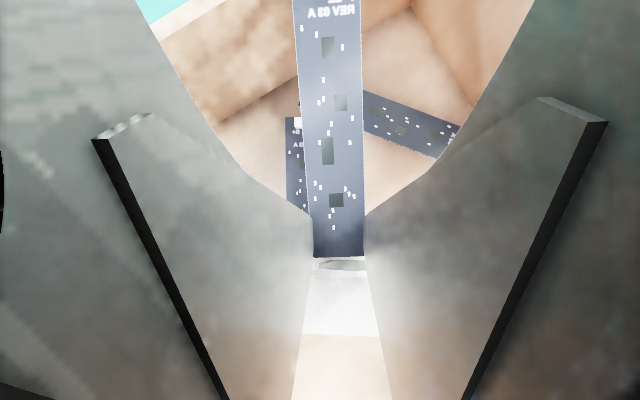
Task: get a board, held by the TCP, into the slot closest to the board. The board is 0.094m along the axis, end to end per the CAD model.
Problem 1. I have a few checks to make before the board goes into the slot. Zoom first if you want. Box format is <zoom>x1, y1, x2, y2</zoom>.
<zoom>160, 30, 480, 350</zoom>
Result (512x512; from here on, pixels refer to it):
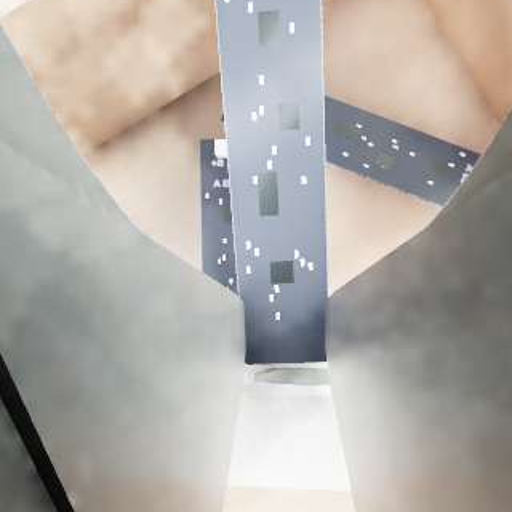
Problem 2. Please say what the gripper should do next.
Swing the board's rear end 4° right and 2° towards the camera, pivoting on its leading end. Move the board 7 mm right. Then push it straight in.
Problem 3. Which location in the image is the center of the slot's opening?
x=317, y=376
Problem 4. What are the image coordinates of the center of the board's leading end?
x=286, y=362
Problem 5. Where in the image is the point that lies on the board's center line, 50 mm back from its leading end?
x=275, y=138
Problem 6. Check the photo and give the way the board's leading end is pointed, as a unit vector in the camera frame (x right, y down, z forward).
[0.06, 0.96, 0.29]
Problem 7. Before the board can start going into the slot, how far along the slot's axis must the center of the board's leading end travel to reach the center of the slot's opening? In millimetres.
3 mm
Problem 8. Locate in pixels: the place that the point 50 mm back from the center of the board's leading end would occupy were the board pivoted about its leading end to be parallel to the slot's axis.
x=293, y=138
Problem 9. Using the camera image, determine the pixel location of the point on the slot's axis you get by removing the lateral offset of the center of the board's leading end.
x=318, y=366
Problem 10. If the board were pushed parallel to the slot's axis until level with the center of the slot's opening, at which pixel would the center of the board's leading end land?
x=286, y=372
